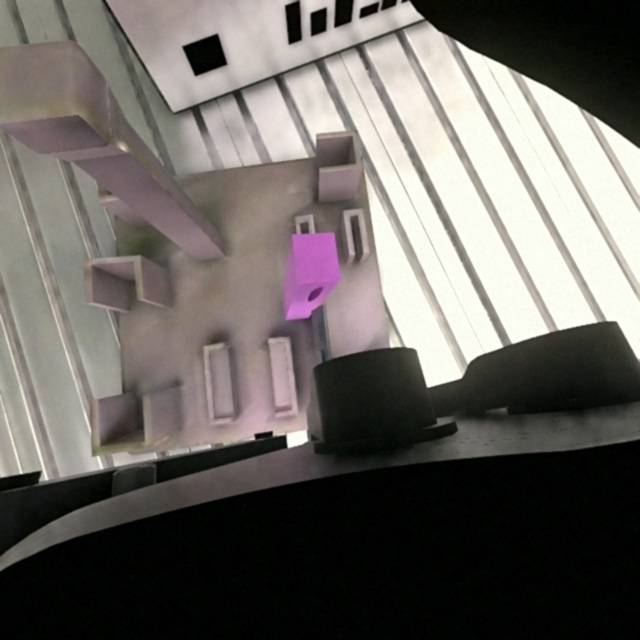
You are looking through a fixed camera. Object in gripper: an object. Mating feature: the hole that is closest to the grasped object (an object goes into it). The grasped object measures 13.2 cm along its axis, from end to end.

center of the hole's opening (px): (314, 295)
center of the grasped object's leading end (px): (317, 307)
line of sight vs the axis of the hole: 78°
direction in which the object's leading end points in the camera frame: [-0.10, -0.99, 0.04]
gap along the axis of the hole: 7.5 mm
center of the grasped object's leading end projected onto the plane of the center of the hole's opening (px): (315, 292)
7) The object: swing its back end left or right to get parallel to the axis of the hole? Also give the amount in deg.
1° right
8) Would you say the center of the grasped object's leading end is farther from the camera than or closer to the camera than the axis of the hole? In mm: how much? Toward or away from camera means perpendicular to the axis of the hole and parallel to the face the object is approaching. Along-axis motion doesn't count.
Can't tell exactly from this view: somewhere between 15.0 mm closer and 4.0 mm closer. A closer look or another angle would help.
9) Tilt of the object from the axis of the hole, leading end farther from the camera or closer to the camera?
closer
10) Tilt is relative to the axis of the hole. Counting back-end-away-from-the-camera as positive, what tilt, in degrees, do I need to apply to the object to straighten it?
-4 degrees
